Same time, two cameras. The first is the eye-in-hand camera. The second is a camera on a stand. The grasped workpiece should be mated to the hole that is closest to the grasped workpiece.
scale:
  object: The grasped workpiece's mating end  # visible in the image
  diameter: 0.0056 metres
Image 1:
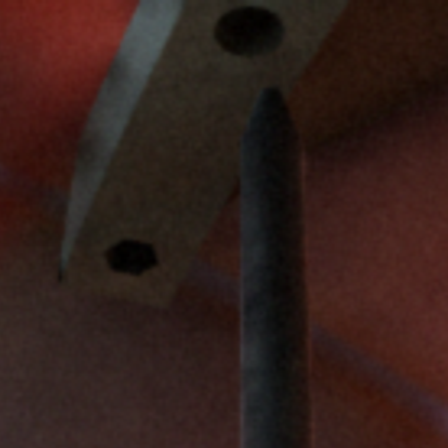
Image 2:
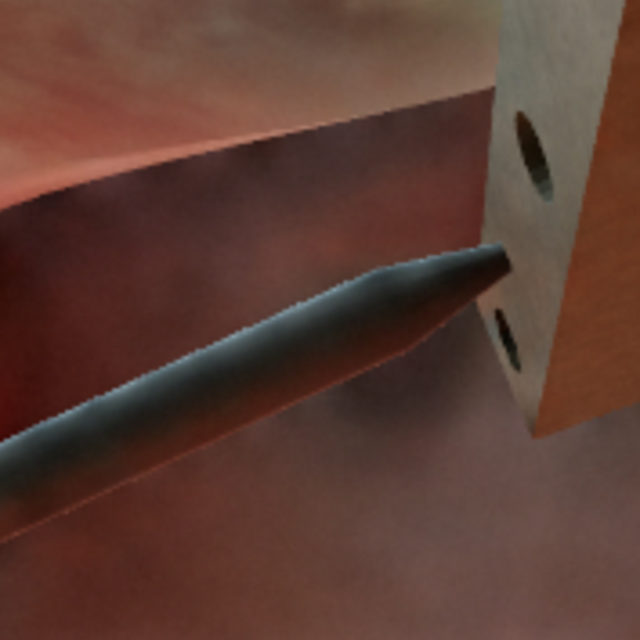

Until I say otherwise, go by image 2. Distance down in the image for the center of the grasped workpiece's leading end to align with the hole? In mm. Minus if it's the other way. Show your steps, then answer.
Leading end at (506, 256), hole at (533, 157)
Gap along the axis ≈ 3.2 mm
Pushed straight in, it lands at (552, 240)
Its miss has a component of 84.9 px down in the image
Scale that way ≈ 15.62 px/mm
Offset = 84.9 / 15.62 = 5.4 mm
Answer: -5.4

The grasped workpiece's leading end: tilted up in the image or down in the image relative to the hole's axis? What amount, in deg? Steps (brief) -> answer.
Leading end at (506, 256)
30 mm back along its center line: (66, 456)
If it were straight, that would be at (44, 417)
The difference has a component of 46.2 px down in the image
At about 16.45 px/mm, that's 46.2 / 16.45 = 2.8 mm
Its back end leans asin(2.8 / 30) = 5° that way, so its leading end points up in the image
Answer: 5° up

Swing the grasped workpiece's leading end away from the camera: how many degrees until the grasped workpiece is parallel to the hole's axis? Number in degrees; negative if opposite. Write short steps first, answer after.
If it were straight, the grasped workpiece would be seen about 79° from end-on
It's seen about 85° from end-on
Its back end leans 85 - 79 = 6° farther from the camera, so its leading end points closer to the camera
Answer: 6

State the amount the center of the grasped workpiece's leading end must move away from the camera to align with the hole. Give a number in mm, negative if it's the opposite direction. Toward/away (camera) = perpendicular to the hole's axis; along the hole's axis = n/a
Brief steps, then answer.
Image 2: leading end at (506, 256), hole at (533, 157)
Image 1: leading end at (270, 93), hole at (249, 32)
Let g be the gap along the axis, d the offset away from image 2's camera, and s the offset downward in image 2
s ≈ 5.4 mm
In image 2 it looks 3.7 mm out along the axis: 0.98 g + 0.22 d - 0.01 s = 3.7
In image 1 it looks 2.1 mm across the axis (right is positive): -0.68 d + 0.73 s = 2.1
Solving: g = 3.2 mm, d = 2.7 mm
Answer: -2.7
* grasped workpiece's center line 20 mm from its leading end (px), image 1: (270, 232)
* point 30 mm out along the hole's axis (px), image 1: (244, 210)
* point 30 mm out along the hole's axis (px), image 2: (66, 313)
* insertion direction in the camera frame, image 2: [0.93, -0.30, 0.22]
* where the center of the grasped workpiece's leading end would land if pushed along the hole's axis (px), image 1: (270, 77)

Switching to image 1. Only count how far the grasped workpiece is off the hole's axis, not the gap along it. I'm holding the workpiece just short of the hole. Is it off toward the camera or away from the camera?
It's off away from the camera.

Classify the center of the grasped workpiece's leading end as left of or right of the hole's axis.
right

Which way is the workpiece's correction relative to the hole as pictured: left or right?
Left
